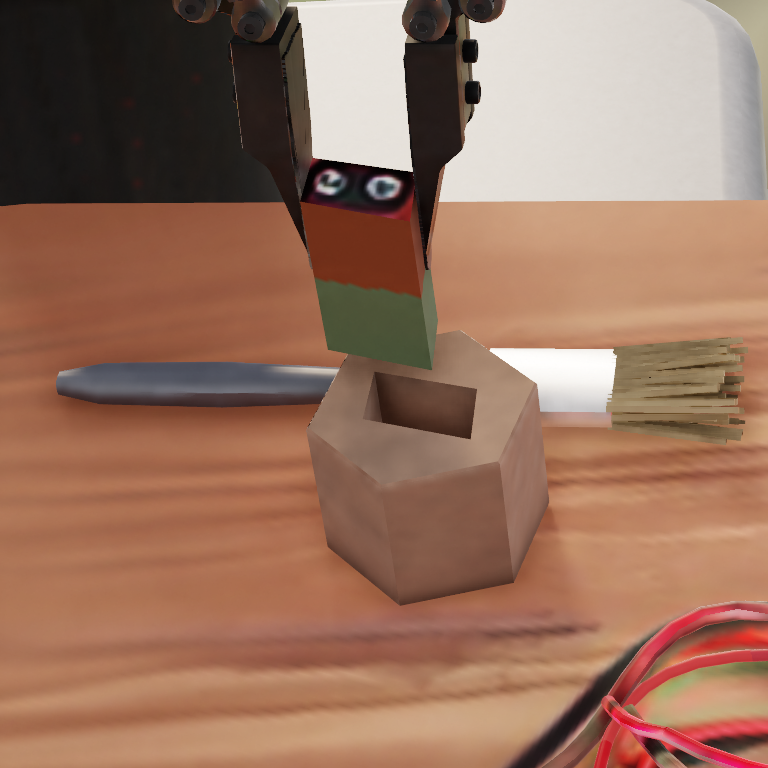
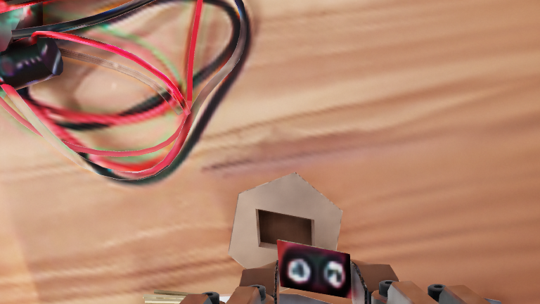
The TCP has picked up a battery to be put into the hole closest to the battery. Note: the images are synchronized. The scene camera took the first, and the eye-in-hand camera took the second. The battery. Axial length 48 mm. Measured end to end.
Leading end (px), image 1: (384, 336)
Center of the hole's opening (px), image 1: (421, 404)
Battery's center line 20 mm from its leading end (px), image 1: (374, 276)
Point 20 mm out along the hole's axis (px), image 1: (412, 341)
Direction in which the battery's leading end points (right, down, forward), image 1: [0.12, 0.69, 0.72]
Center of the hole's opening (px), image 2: (285, 232)
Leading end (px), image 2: (309, 263)
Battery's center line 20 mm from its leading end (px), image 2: (311, 265)
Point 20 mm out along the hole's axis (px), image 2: (285, 235)
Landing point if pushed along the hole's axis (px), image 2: (308, 260)
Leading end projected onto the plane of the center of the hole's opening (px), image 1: (389, 366)

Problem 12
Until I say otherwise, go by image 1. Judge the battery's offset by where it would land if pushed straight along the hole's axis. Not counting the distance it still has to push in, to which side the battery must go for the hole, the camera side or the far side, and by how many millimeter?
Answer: To the camera side, 15 mm.

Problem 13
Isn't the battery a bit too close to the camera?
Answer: No

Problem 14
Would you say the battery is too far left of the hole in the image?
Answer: Yes

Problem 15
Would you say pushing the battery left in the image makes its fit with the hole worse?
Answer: Yes

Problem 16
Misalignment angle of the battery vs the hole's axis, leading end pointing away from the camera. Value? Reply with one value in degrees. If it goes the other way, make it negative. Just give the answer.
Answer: +3.6

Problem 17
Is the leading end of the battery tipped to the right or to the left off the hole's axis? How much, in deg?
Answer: 0.5 degrees right
